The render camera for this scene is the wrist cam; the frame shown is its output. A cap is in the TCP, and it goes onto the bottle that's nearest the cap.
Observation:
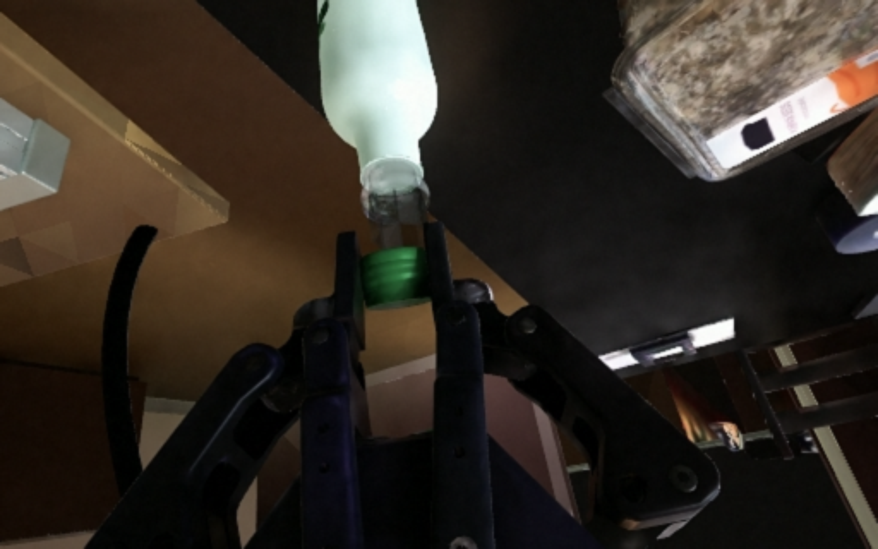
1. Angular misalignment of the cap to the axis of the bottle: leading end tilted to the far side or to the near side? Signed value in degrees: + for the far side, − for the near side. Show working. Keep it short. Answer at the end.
Leading end at [394, 255]
10 mm back along its center line: [398, 283]
If it were straight, that would be at [398, 280]
The difference has a component of 3.6 px to the far side
At about 1.27 px/mm, that's 3.6 / 1.27 = 2.8 mm
Its tail end leans asin(2.8 / 10) = 16° that way, so its leading end points to the near side
So: -16

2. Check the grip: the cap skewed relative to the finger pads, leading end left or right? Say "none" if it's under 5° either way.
none

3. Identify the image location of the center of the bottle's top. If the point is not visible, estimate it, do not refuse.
[400, 237]

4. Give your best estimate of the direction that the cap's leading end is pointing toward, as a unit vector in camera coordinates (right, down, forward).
[-0.15, -0.98, 0.16]

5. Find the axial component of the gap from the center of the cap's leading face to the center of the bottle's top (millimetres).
6.9 mm

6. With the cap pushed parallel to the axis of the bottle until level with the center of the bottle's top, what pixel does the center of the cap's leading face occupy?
[392, 238]
